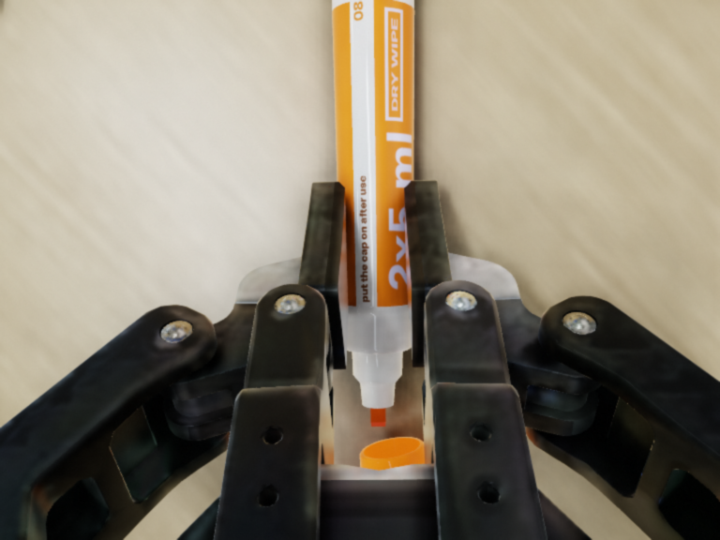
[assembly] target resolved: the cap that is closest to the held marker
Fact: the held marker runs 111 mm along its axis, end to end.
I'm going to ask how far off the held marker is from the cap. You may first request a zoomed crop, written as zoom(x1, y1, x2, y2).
zoom(290, 300, 490, 500)
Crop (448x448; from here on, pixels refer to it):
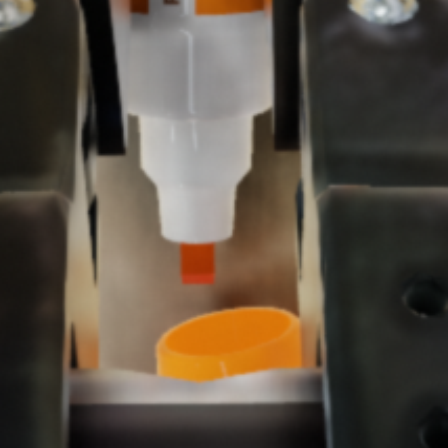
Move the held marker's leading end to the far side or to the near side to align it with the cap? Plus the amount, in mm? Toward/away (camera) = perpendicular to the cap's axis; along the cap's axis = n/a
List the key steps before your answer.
Leading end at (197, 288), cap at (228, 331)
Gap along the axis ≈ 4.0 mm
Pushed straight in, it lands at (204, 325)
Its miss has a component of 10.4 px to the far side
Scale that way ≈ 3.13 px/mm
Offset = 10.4 / 3.13 = 3.3 mm
Answer: near side, 3.3 mm
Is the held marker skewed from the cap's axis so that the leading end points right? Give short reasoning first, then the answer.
Leading end at (197, 288)
20 mm back along its center line: (195, 96)
If it were straight, that would be at (164, 98)
The difference has a component of 31.3 px right
At about 9.74 px/mm, that's 31.3 / 9.74 = 3.2 mm
Its rear end leans asin(3.2 / 20) = 9° that way, so its leading end points left
Answer: no
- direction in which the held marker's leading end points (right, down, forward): [0.01, 1.00, 0.07]
